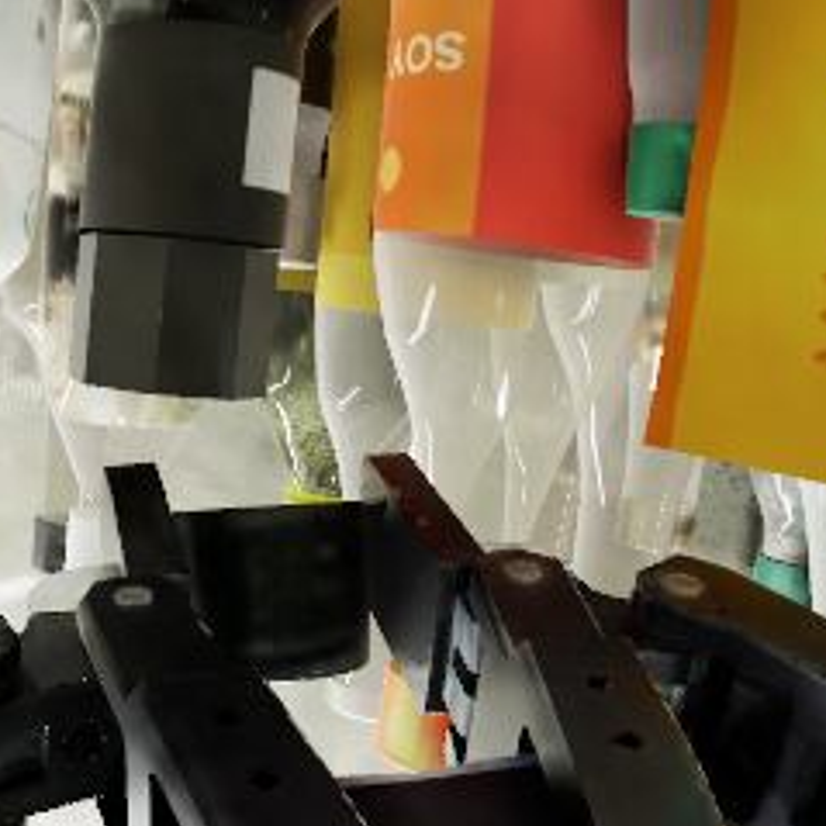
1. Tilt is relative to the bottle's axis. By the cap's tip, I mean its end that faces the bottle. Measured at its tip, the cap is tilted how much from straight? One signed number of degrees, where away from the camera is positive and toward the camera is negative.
+11.2°
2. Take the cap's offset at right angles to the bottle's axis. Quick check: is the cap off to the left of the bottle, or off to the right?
It's off to the right.
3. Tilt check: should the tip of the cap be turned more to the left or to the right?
right
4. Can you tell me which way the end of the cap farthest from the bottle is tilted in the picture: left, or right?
Right
